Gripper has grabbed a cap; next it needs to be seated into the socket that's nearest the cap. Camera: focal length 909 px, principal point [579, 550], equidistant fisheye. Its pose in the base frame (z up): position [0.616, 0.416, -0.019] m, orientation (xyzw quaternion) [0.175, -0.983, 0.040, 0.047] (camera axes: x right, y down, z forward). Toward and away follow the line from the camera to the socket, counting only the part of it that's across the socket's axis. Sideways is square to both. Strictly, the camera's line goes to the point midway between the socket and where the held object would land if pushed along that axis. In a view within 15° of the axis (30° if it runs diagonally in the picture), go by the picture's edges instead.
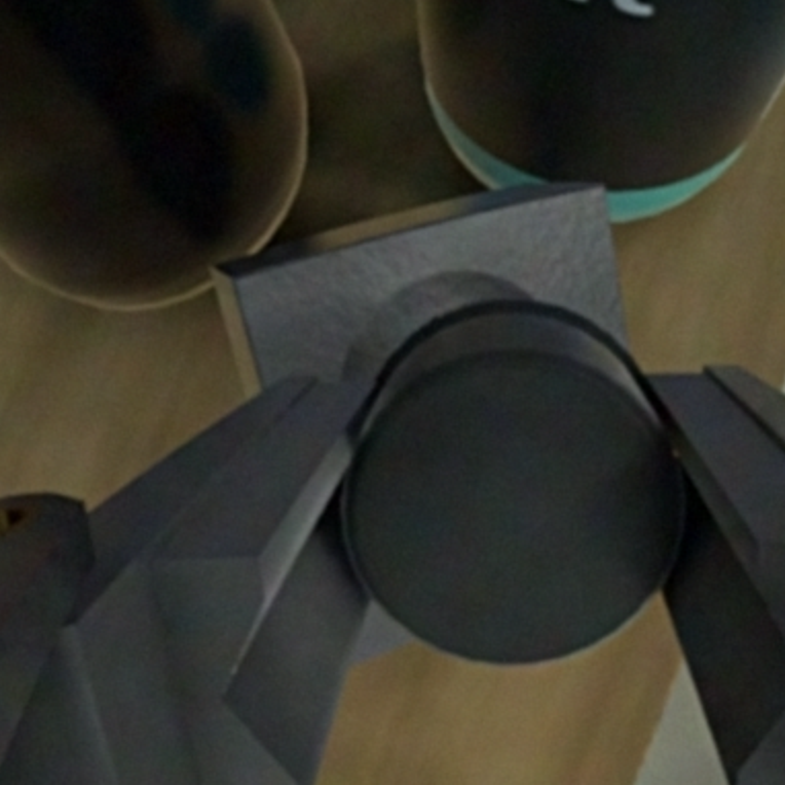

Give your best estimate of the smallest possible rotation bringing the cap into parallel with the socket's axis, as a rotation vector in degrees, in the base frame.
[9, -19, 11]
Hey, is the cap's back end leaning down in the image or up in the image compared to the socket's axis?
down
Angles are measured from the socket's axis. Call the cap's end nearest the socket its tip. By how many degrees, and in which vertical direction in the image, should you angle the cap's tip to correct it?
14° down
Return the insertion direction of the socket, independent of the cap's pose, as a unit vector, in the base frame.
[0.50, -0.24, -0.83]
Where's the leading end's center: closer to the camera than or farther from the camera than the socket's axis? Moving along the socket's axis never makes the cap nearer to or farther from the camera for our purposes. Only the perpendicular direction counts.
closer
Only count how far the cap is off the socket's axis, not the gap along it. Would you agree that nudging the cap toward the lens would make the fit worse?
Yes
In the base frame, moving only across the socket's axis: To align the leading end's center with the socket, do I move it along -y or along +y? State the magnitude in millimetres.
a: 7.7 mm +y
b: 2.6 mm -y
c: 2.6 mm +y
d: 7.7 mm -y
b
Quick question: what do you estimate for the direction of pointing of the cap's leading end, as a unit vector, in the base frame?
[0.15, -0.43, -0.89]
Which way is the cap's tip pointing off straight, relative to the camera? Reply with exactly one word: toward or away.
away
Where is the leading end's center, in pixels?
[510, 447]
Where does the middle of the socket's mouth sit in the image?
[458, 393]
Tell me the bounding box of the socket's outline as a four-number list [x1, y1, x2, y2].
[338, 270, 568, 511]
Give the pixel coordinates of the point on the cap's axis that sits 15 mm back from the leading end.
[512, 488]
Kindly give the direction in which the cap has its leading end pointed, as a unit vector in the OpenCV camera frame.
[-0.09, -0.40, 0.91]
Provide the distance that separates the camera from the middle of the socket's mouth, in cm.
14.5 cm
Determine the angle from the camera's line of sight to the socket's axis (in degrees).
24
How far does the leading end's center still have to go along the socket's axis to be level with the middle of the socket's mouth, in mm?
31.8 mm
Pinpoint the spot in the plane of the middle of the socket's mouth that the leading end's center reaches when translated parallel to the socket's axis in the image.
[426, 396]
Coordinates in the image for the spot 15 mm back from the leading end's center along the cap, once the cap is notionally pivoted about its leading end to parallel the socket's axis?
[565, 481]
